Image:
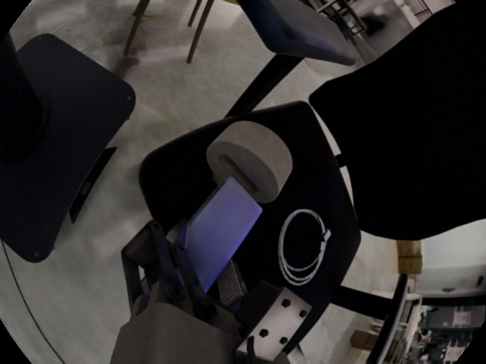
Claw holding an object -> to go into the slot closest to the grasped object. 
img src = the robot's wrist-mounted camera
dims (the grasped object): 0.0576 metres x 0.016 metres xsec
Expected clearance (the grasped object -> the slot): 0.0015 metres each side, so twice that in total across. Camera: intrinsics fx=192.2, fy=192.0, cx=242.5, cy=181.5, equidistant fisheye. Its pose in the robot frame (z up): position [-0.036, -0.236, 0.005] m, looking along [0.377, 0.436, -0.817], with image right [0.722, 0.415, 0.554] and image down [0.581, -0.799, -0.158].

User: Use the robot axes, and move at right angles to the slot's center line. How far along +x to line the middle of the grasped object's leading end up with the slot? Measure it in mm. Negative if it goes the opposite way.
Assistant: -14.3
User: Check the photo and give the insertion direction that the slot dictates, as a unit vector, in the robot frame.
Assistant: [0.14, 0.99, 0.00]
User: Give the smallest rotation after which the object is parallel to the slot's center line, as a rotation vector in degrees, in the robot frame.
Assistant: [-1, 0, 1]
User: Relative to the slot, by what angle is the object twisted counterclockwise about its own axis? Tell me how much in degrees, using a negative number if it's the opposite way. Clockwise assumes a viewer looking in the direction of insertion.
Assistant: 0
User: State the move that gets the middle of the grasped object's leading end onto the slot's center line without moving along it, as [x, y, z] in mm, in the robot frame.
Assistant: [-14.3, 2.1, -9.6]
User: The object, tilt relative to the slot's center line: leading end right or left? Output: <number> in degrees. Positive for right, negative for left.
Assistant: +2
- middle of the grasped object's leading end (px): (245, 193)
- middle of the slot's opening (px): (240, 175)
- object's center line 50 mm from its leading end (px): (218, 228)
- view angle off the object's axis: 64 degrees
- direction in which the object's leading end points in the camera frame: [0.54, -0.69, 0.48]
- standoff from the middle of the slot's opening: 17.2 mm
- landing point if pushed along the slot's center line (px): (252, 182)
